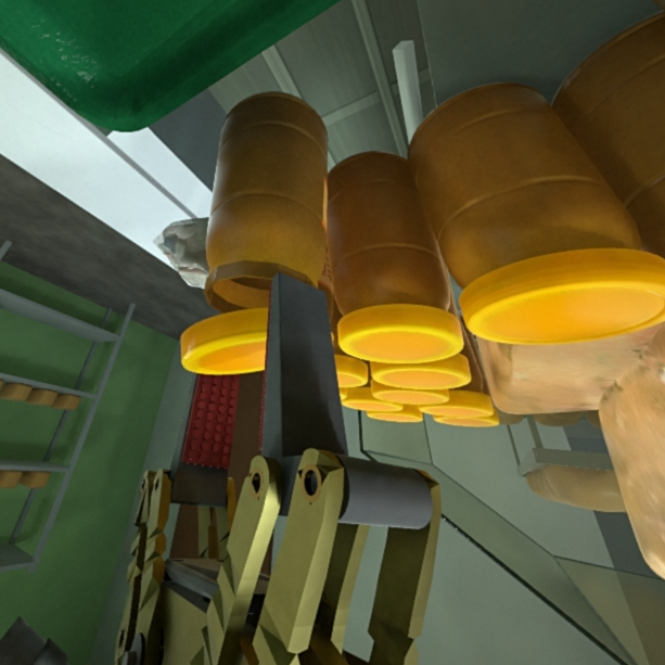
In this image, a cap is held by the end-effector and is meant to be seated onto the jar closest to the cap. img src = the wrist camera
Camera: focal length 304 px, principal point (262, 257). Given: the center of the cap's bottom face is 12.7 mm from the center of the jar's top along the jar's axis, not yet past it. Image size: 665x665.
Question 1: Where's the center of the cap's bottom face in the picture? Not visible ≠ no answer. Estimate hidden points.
(248, 334)

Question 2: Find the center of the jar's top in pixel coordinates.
(260, 304)

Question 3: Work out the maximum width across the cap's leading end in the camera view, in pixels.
133 px

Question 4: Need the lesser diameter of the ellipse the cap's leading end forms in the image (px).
42 px

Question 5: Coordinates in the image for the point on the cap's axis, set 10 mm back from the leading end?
(251, 356)

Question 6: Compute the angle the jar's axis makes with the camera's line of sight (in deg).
66 deg

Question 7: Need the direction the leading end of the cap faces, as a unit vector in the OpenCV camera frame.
[-0.14, -0.84, 0.52]

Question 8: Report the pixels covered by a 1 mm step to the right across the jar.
2.2

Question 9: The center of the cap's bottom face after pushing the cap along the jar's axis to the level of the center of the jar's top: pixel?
(252, 308)

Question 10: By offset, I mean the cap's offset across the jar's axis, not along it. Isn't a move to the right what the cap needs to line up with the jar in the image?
Yes

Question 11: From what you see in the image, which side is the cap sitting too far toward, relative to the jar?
The left

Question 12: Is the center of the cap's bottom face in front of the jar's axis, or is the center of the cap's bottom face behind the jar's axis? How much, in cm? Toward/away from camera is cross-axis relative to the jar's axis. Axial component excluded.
behind, 0.6 cm

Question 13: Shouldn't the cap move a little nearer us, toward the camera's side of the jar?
Yes

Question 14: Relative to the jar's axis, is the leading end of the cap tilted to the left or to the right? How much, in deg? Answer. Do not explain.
left, 15 deg

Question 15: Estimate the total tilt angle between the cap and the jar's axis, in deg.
15 deg
